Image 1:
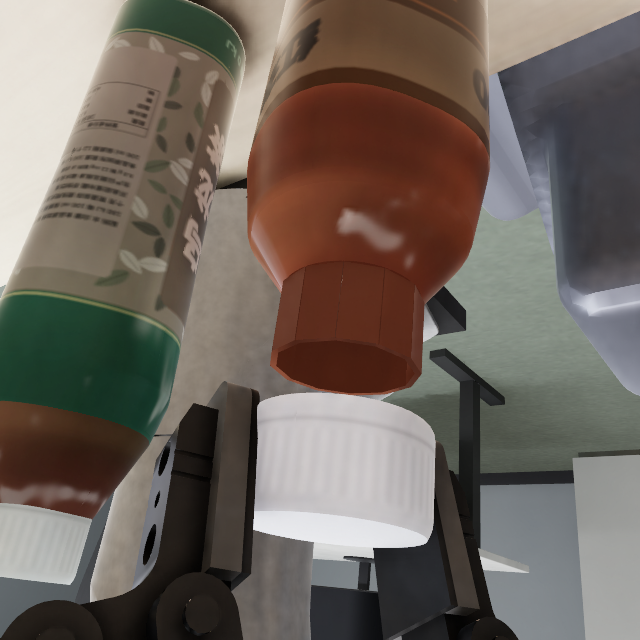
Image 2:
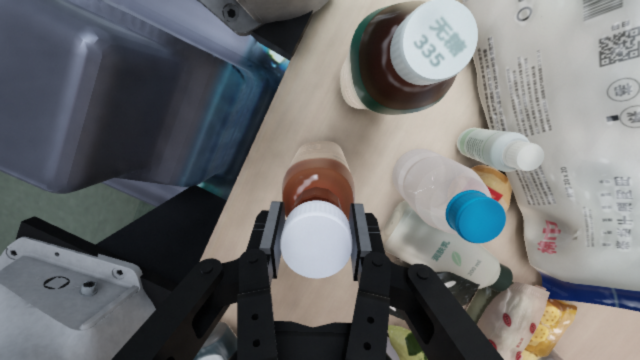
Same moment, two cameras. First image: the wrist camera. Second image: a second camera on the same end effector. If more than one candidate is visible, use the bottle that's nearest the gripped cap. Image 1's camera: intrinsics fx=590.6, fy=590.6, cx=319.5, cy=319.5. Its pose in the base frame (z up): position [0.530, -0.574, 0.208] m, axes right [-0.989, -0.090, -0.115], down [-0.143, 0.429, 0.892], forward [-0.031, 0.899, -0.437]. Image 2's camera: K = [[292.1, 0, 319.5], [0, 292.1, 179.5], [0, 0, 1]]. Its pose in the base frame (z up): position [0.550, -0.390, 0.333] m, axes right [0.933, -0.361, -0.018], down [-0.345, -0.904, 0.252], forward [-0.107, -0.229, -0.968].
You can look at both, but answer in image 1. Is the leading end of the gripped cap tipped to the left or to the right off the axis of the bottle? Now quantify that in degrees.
0 deg
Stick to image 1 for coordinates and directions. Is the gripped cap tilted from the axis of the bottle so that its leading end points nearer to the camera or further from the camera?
further
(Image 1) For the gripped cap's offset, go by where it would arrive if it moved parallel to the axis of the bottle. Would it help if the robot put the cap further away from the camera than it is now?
Yes
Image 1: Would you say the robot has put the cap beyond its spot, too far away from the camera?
No
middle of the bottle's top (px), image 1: x=344, y=369
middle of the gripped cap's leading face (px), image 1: x=339, y=425
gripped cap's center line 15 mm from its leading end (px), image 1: x=332, y=499
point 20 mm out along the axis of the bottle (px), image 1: x=334, y=461
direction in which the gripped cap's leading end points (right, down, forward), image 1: [0.11, -0.88, 0.46]
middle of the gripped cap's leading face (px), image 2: x=316, y=230
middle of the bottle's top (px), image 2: x=316, y=219
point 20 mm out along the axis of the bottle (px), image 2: x=315, y=232
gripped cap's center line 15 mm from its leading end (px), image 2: x=316, y=242
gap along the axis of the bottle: 13 mm
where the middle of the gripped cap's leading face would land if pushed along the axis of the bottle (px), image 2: x=317, y=221
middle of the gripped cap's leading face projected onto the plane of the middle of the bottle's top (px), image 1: x=345, y=366
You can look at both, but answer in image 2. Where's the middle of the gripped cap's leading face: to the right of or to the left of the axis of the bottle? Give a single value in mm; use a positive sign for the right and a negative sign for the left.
+1
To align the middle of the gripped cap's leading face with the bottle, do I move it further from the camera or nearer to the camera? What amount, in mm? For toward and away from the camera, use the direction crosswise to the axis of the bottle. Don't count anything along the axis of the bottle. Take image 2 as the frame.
nearer, 2 mm
